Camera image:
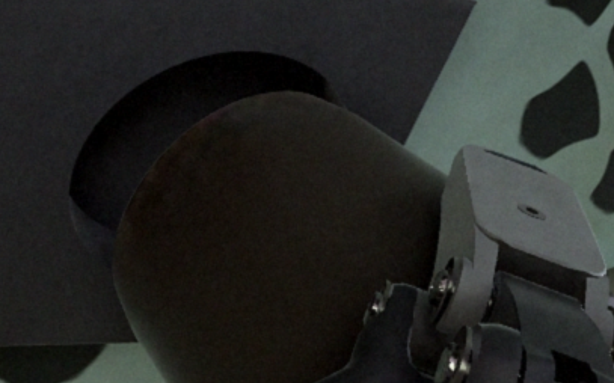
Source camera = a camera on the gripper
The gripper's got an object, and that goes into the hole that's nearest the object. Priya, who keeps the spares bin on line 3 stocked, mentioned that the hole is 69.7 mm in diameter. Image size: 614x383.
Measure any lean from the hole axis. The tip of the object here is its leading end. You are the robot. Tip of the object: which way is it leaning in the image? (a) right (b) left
b
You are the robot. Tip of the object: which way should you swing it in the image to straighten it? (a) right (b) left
a
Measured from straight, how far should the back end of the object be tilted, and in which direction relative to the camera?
5°, toward the camera
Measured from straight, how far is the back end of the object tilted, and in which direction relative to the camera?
5°, away from the camera
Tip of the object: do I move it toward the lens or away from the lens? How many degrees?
Away from the lens, 5°
